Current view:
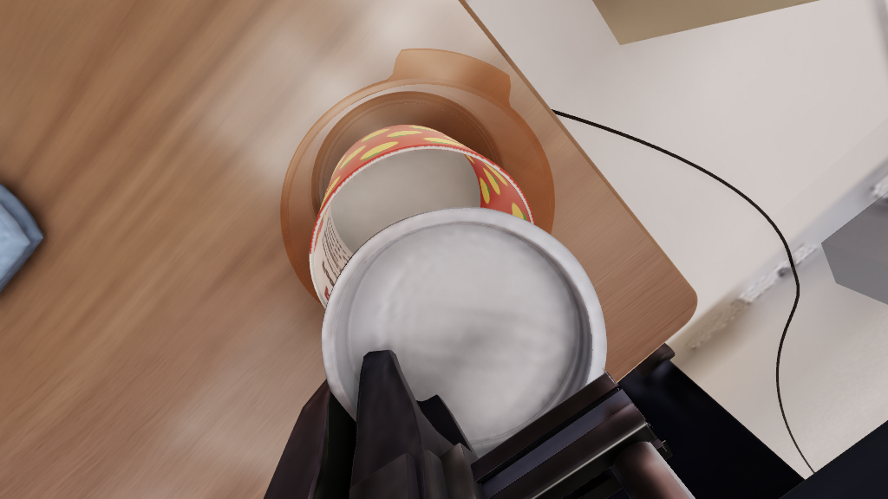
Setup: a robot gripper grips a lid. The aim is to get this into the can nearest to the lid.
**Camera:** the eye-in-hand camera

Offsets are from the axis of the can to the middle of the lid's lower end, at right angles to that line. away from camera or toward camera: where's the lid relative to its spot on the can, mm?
away from camera, 16.0 mm
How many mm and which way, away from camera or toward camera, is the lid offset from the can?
16.0 mm away from the camera.
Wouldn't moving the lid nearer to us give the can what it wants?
Yes
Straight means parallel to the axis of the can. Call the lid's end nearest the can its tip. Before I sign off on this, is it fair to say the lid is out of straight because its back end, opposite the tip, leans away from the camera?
No
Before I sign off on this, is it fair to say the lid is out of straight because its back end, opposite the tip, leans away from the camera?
No
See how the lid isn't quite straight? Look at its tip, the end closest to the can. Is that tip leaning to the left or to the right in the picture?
Right
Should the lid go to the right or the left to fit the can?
It should go to the left.
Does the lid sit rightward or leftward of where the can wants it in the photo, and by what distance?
Rightward, 0.8 mm
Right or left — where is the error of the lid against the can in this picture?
Right
